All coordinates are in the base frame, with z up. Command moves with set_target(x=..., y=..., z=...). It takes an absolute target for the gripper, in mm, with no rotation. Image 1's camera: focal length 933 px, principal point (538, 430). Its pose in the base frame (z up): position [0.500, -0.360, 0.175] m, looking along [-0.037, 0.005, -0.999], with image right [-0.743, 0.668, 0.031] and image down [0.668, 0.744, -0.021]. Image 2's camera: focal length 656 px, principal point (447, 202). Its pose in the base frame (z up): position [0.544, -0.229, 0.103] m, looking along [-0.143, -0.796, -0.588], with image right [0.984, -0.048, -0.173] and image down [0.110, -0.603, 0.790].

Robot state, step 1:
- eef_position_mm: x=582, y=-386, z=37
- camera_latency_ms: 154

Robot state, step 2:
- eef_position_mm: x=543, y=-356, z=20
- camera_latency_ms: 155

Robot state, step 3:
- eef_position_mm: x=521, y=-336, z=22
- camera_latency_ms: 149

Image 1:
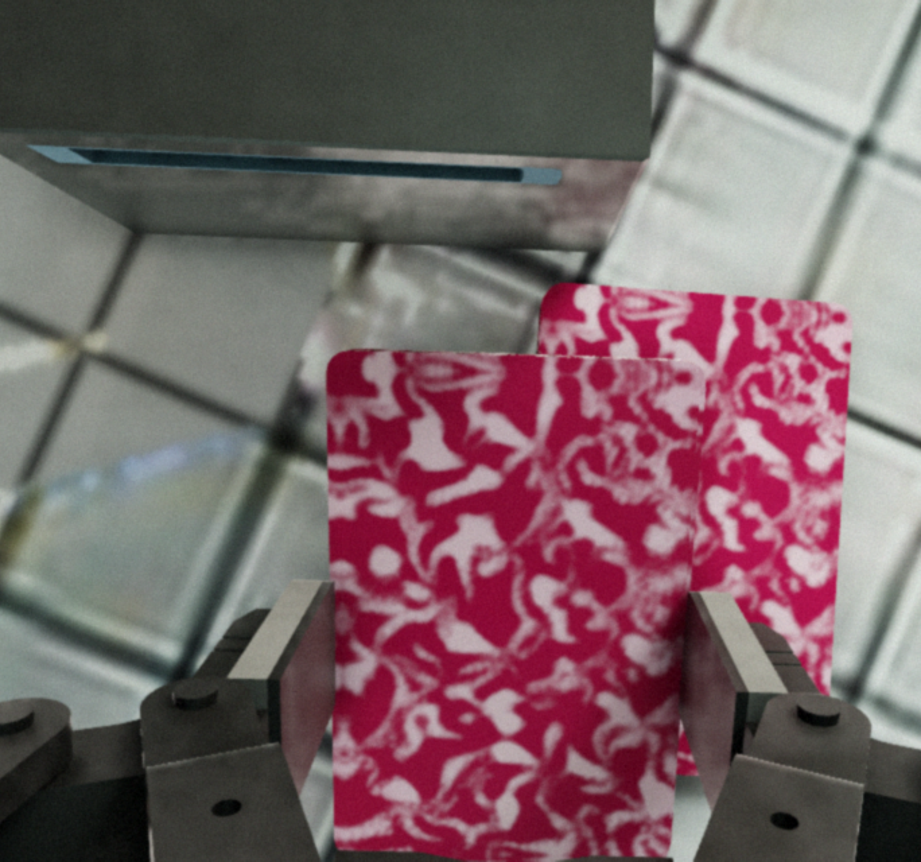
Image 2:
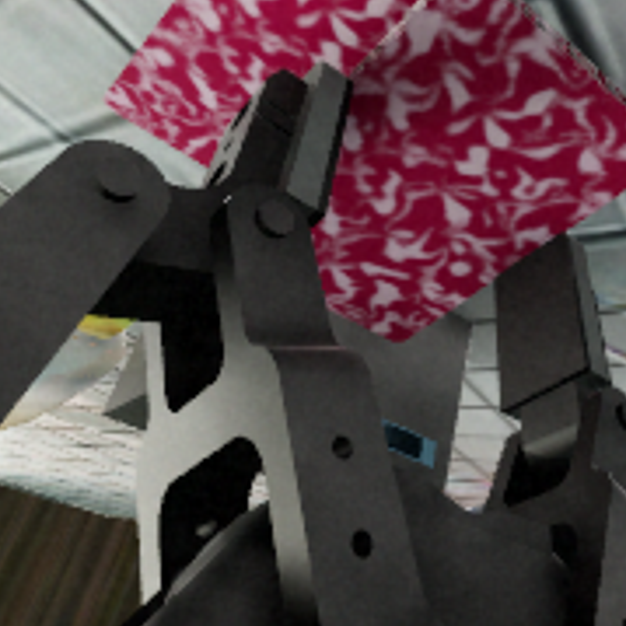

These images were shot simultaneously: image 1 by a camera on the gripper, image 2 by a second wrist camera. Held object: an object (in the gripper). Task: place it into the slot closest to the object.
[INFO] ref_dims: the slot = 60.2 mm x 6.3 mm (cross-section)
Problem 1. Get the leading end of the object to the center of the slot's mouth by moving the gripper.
set_target(x=527, y=-373, z=39)
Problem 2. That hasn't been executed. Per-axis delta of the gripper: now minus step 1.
x=-61, y=50, z=-15
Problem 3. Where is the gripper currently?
x=521, y=-336, z=22
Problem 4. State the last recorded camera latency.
149 ms
